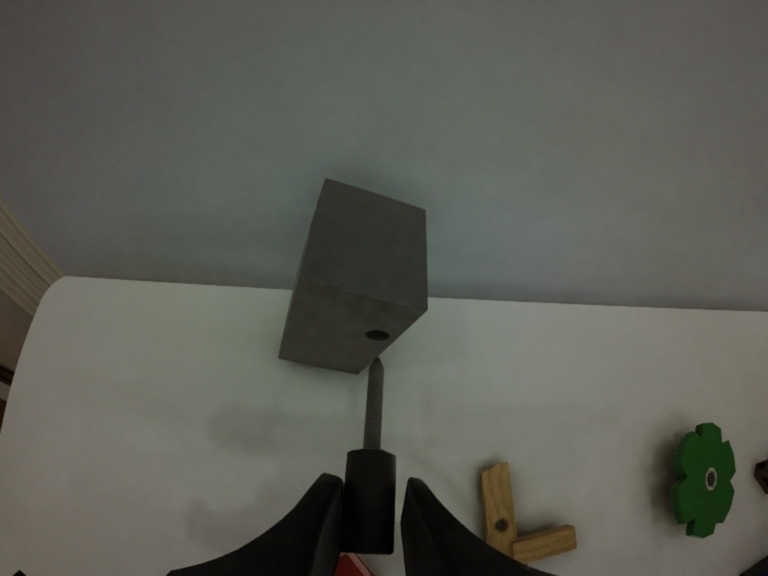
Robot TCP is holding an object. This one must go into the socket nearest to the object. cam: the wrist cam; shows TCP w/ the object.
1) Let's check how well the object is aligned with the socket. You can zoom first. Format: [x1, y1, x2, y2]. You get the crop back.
[290, 310, 460, 480]
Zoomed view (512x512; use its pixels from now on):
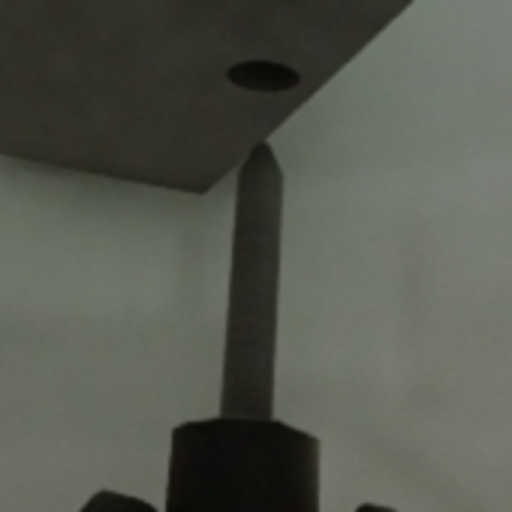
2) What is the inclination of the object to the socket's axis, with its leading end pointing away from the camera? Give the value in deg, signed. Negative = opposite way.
14
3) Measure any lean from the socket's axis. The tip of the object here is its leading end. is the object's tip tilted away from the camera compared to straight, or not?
yes
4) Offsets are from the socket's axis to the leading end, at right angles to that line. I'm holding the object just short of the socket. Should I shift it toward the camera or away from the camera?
I should shift it away from the camera.
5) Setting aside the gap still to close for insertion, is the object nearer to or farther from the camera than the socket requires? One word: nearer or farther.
nearer
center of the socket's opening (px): [263, 76]
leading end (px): [262, 145]
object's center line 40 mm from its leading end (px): [244, 436]
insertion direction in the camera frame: [0.06, -0.84, 0.54]
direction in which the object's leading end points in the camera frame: [0.04, -0.69, 0.72]
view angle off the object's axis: 56°
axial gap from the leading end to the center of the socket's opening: 12.2 mm
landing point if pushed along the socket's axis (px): [268, 62]
